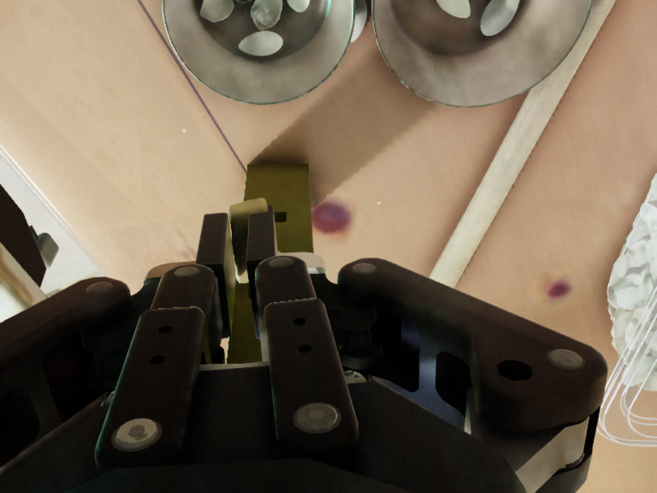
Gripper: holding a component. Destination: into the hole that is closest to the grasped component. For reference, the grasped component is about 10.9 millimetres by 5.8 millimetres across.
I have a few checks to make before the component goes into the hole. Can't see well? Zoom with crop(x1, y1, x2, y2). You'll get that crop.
crop(190, 160, 360, 330)
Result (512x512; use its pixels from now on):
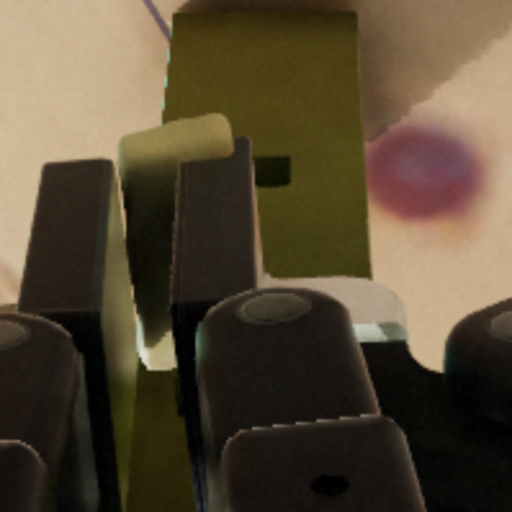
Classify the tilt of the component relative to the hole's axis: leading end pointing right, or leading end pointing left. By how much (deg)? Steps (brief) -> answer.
Leading end at (189, 359)
20 mm back along its center line: (177, 194)
If it were straight, that would be at (180, 192)
The difference has a component of 3.0 px left
At about 10.61 px/mm, that's 3.0 / 10.61 = 0.3 mm
Its tail end leans asin(0.3 / 20) = 1° that way, so its leading end points right
So: Right, 1 degree
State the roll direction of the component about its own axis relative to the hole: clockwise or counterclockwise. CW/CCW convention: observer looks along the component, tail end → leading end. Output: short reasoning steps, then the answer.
Across its leading end, its midline runs from (139, 365) to (239, 353)
Matched to the hole, that would run from (139, 360) to (239, 358)
So it's rolled about 9° counterclockwise
So: Counterclockwise
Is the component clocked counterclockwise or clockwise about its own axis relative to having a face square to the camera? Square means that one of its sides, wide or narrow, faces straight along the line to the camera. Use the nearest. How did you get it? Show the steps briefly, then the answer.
Across its leading end, its midline runs from (139, 365) to (239, 353)
Square to the camera, that would run from (139, 363) to (239, 355)
So it's rolled about 4° counterclockwise
So: Counterclockwise
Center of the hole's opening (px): (232, 398)
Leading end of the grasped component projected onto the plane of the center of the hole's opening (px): (192, 400)
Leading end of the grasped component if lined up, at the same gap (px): (230, 357)
